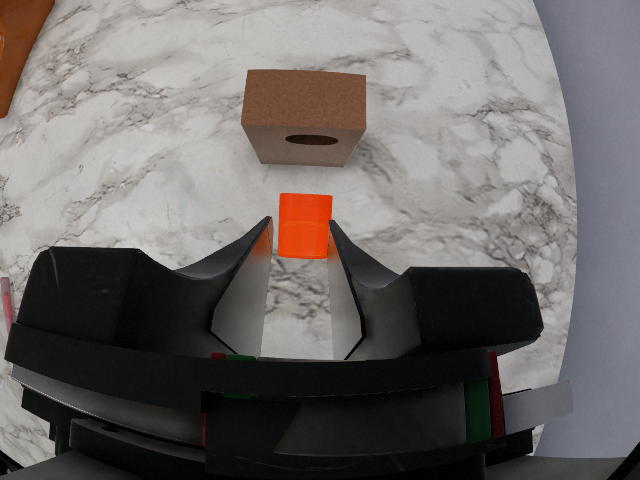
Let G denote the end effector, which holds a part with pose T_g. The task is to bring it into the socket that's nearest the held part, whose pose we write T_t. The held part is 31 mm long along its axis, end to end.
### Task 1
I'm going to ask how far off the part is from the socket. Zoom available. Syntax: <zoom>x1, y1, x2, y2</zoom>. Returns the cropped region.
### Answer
<zoom>200, 90, 420, 310</zoom>
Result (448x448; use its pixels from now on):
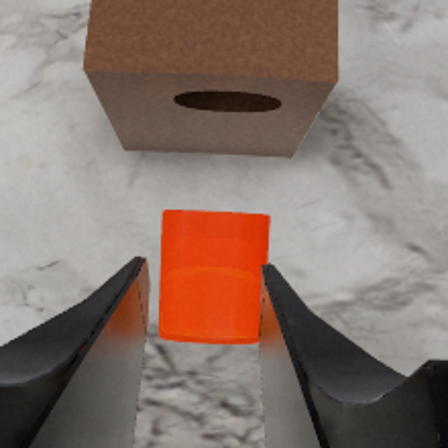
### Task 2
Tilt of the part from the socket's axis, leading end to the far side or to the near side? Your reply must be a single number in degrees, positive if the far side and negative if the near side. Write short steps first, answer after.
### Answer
If it were straight, the part would be seen about 81° from end-on
It's seen about 88° from end-on
Its back end leans 88 - 81 = 7° to the far side, so its leading end points to the near side
=> -7
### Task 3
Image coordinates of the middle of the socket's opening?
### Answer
(227, 102)
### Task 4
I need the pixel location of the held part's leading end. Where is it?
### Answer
(216, 212)
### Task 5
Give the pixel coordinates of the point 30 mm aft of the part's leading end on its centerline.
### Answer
(210, 335)
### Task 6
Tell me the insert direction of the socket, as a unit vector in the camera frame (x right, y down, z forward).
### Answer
[0.04, -1.00, 0.01]
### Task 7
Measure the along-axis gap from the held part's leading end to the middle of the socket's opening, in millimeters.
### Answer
29.8 mm
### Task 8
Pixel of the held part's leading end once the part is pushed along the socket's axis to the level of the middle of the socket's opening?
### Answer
(221, 95)
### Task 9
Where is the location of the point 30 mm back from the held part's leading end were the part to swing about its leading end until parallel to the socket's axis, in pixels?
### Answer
(211, 337)
